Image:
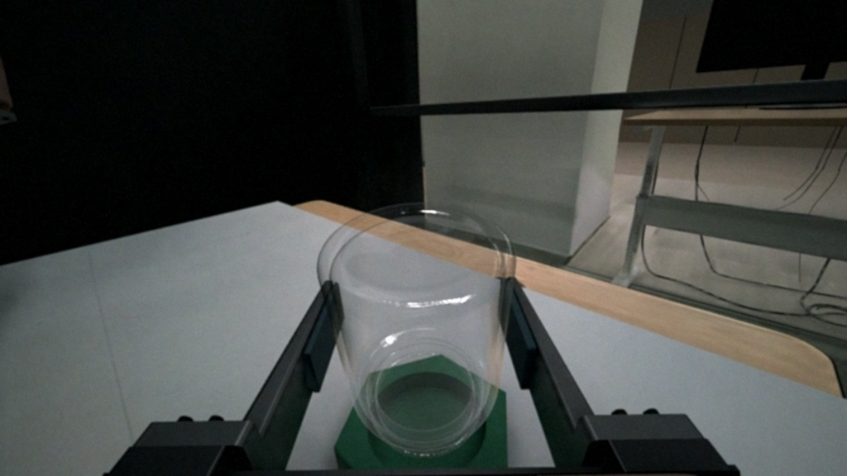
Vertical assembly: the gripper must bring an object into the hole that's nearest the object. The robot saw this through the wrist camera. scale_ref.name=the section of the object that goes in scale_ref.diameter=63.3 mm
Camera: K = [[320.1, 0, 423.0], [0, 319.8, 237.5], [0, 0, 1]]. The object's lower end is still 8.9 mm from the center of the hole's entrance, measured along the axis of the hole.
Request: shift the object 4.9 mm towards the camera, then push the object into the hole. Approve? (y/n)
No. Tilt the object's back end 9° away from the camera, pivoting on its lower end. Then make that move, and push it straight in.

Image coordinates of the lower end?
(425, 397)

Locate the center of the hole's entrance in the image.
(426, 417)

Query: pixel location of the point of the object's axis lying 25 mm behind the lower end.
(423, 369)

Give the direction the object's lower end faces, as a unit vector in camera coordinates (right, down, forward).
[0.04, 0.85, 0.53]

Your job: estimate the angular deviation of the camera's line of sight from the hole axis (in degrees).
38

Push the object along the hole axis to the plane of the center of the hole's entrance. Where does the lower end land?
(426, 409)

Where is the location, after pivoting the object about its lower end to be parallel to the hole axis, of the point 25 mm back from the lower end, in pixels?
(423, 362)
